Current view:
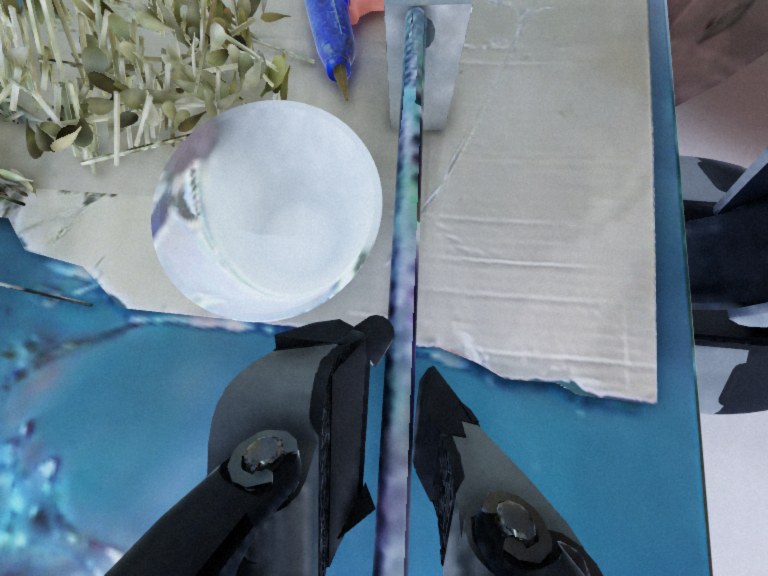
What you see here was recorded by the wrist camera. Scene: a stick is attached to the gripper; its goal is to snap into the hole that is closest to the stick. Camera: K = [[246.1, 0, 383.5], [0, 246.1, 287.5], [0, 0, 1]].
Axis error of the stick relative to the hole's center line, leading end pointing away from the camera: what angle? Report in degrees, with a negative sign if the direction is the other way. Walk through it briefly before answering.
If it were straight, the stick would be seen about 35° from end-on
It's seen about 32° from end-on
Its rear end leans 35 - 32 = 3° closer to the camera, so its leading end points farther from the camera
Answer: 3
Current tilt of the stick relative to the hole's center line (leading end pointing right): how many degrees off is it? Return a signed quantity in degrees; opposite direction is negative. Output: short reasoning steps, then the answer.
Leading end at (415, 21)
50 mm back along its center line: (411, 111)
If it were straight, that would be at (410, 115)
The difference has a component of 1.1 px right
At about 2.29 px/mm, that's 1.1 / 2.29 = 0.5 mm
Its rear end leans asin(0.5 / 50) = 1° that way, so its leading end points left
Answer: -1
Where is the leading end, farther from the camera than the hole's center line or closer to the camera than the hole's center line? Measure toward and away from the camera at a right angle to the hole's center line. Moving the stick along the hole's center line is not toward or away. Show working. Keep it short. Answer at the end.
Leading end at (415, 21), hole at (419, 34)
Gap along the axis ≈ 3.0 mm
Pushed straight in, it lands at (416, 15)
Its miss has a component of 18.6 px closer to the camera
Scale that way ≈ 2.46 px/mm
Offset = 18.6 / 2.46 = 7.6 mm
Answer: closer
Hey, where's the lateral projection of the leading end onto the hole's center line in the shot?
(419, 39)
